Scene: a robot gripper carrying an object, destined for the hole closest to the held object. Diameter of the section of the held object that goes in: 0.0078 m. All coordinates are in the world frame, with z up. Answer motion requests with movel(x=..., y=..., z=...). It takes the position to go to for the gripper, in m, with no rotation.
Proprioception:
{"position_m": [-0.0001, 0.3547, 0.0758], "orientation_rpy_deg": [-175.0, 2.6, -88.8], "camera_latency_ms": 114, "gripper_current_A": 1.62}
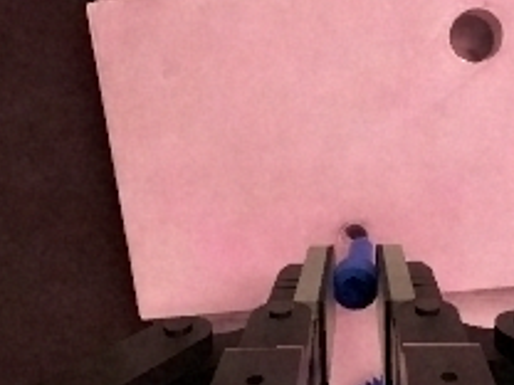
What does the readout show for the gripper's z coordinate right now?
0.0758
